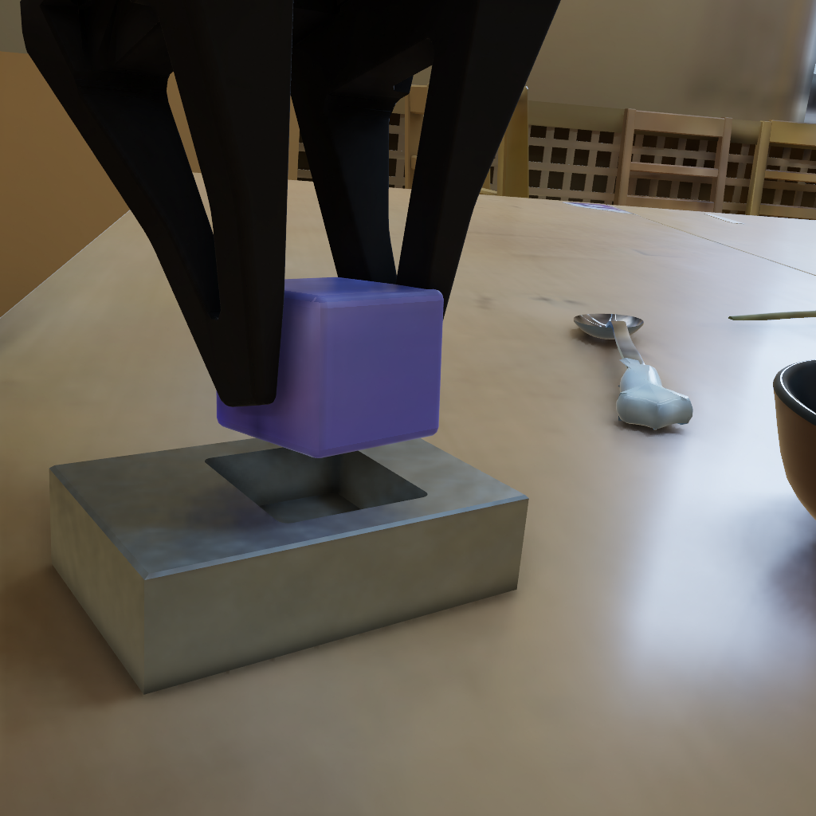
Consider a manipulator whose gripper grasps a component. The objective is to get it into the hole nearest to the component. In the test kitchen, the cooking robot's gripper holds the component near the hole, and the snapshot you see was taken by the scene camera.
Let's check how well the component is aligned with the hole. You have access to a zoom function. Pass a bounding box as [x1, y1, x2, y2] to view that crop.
[70, 190, 500, 620]
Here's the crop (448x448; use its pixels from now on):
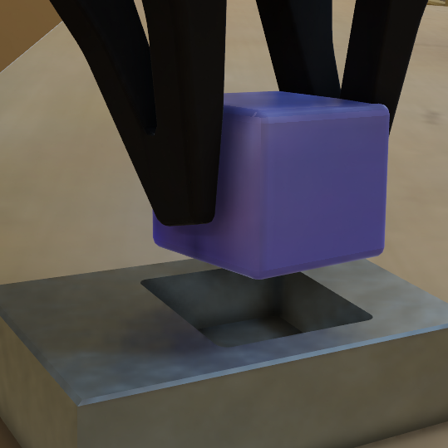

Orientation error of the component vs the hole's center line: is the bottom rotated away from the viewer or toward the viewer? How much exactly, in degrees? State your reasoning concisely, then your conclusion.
If it were straight, the component would be seen about 71° from end-on
It's seen about 76° from end-on
Its rear end leans 76 - 71 = 5° away from the viewer, so its bottom points toward the viewer
Final answer: 5 degrees toward

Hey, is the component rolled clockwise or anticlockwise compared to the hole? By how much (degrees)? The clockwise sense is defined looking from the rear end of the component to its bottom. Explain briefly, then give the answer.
Across its bottom, its midline runs from [199, 263] to [329, 240]
Matched to the hole, that would run from [193, 261] to [335, 243]
So it's rolled about 8° anticlockwise
Final answer: 8 degrees anticlockwise

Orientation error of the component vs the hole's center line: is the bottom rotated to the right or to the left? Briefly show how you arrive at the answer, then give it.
Bottom at [267, 251]
20 mm back along its center line: [269, 136]
If it were straight, that would be at [275, 138]
The difference has a component of 5.8 px to the left
At about 6.0 px/mm, that's 5.8 / 6.0 = 1.0 mm
Its rear end leans asin(1.0 / 20) = 3° that way, so its bottom points to the right
Final answer: Right

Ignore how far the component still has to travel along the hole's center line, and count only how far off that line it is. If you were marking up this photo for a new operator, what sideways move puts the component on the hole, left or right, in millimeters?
Left, 1.8 mm

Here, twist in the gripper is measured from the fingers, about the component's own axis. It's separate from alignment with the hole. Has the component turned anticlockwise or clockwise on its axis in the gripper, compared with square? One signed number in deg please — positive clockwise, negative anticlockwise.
-8
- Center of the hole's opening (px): [254, 299]
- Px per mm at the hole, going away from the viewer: 2.1
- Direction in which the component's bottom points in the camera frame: [-0.03, 0.98, 0.21]
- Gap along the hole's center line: 8.7 mm
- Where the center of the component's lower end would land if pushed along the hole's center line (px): [264, 298]
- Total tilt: 6 degrees
